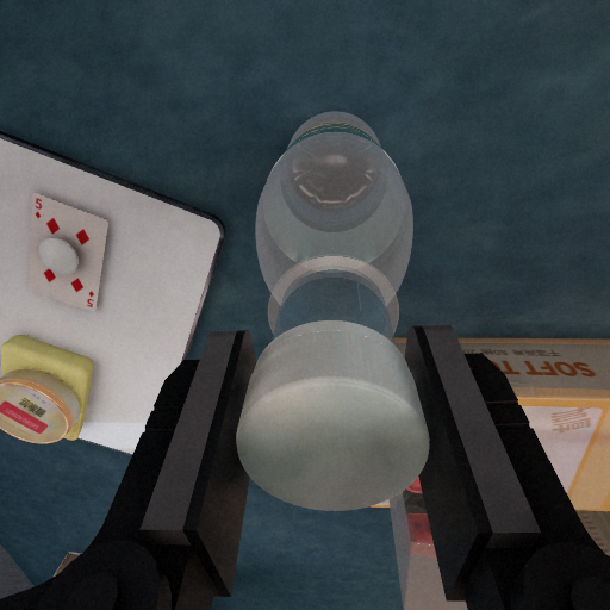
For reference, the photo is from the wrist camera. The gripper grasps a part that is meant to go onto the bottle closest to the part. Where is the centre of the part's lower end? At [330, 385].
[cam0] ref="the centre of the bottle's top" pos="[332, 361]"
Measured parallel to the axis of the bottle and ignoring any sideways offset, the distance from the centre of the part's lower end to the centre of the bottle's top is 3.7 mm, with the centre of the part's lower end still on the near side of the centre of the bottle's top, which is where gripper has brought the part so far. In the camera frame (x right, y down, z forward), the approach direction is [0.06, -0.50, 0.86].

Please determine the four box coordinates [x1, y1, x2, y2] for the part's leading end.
[253, 319, 409, 439]
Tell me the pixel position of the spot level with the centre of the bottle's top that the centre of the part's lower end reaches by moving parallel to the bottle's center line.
[330, 373]
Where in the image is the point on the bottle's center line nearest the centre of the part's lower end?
[332, 373]
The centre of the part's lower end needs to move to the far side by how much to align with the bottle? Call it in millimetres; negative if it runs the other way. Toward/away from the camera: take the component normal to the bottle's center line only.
-2.9
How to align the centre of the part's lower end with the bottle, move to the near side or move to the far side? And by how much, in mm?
near side, 2.9 mm
